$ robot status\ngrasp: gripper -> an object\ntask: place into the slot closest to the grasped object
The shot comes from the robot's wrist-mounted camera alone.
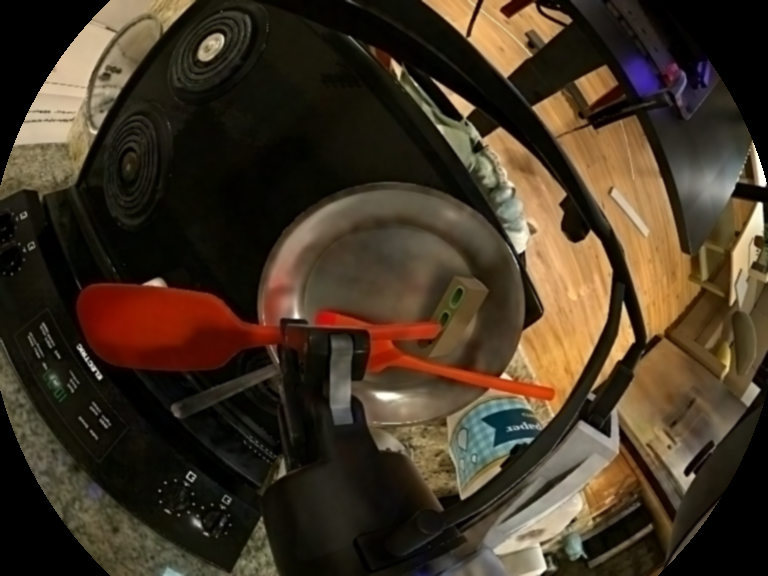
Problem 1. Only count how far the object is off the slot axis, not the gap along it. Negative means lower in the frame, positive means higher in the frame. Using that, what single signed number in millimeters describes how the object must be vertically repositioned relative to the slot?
+9.2 mm
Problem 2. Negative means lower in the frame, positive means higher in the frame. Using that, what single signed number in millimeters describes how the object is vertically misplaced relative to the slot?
-9.2 mm
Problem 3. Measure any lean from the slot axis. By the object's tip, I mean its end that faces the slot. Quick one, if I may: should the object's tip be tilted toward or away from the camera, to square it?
Away
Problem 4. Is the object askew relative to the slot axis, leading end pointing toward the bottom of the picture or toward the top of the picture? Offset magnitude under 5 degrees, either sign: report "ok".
ok
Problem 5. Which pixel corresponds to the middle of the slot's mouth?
(443, 320)
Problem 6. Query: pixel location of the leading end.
(438, 329)
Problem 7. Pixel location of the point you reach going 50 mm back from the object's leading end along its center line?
(400, 331)
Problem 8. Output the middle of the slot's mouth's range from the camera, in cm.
30.1 cm
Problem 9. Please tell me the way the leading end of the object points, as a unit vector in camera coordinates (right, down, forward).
[0.83, 0.05, 0.55]
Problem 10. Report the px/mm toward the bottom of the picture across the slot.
0.9
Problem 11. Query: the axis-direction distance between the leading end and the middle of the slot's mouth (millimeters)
9.3 mm
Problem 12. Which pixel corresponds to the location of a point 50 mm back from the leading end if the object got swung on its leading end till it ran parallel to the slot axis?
(403, 331)
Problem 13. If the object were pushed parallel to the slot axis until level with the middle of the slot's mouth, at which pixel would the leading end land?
(443, 329)
